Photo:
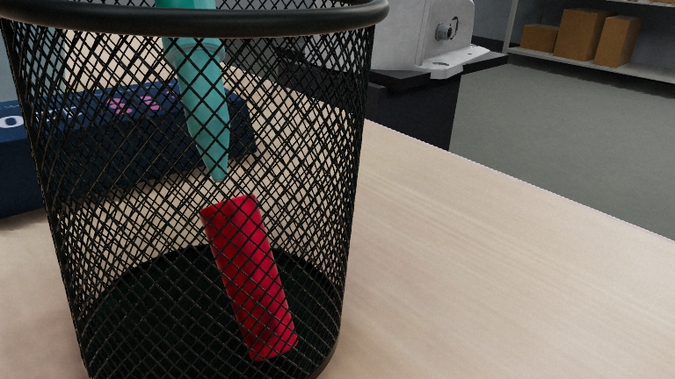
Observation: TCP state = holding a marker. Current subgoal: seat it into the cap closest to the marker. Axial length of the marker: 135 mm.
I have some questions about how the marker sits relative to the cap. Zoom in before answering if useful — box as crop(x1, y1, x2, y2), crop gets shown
crop(160, 130, 280, 250)
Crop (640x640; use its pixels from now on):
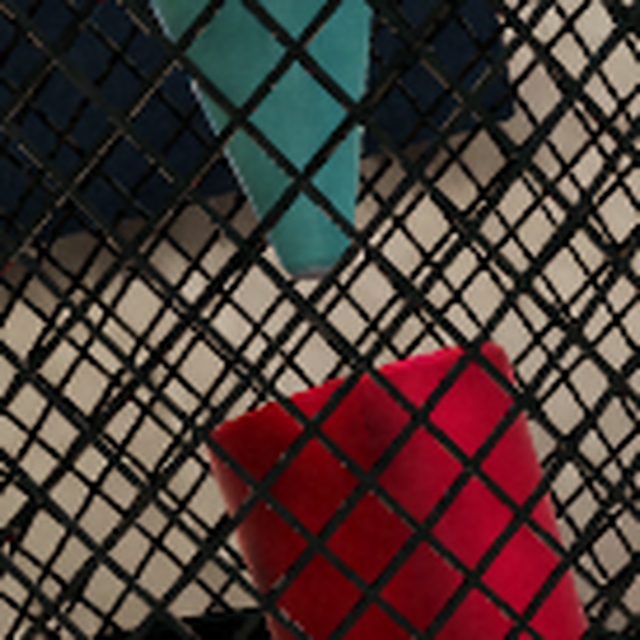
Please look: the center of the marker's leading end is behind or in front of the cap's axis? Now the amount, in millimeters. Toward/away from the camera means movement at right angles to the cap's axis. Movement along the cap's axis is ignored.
Can't tell exactly from this view: somewhere between 19 mm in front and 7 mm in front. I'd look again from closer, or from another side.
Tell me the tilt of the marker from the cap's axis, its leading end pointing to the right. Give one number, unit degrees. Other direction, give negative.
-7
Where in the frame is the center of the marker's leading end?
(320, 275)
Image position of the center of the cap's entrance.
(353, 388)
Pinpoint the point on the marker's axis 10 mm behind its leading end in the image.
(282, 83)
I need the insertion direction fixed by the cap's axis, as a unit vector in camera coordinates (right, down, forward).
[0.32, 0.95, -0.05]
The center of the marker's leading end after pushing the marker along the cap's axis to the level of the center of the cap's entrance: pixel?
(350, 367)
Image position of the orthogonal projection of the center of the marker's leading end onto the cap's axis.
(325, 303)
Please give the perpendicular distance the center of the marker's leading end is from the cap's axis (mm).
11 mm
